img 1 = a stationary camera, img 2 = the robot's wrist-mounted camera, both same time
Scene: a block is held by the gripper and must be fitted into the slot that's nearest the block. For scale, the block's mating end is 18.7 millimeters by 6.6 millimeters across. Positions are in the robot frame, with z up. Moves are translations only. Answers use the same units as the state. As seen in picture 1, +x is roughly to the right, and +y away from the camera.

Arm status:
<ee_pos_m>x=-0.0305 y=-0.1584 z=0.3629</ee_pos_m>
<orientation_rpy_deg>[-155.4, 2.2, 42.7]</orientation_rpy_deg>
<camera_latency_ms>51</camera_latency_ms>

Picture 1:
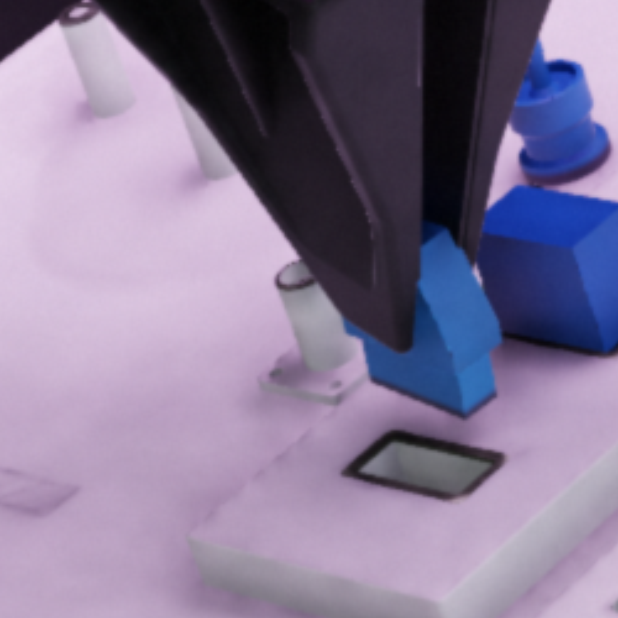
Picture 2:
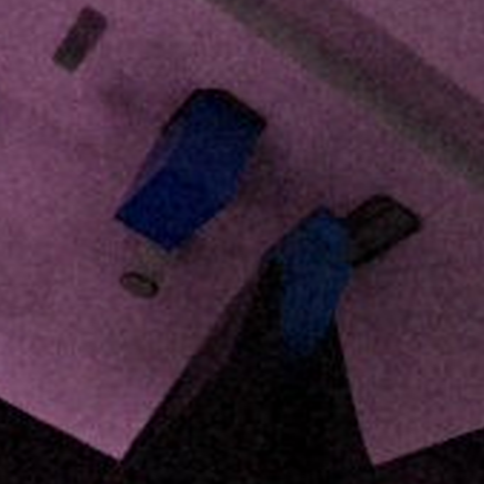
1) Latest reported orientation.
[-155.4, 2.2, 42.7]
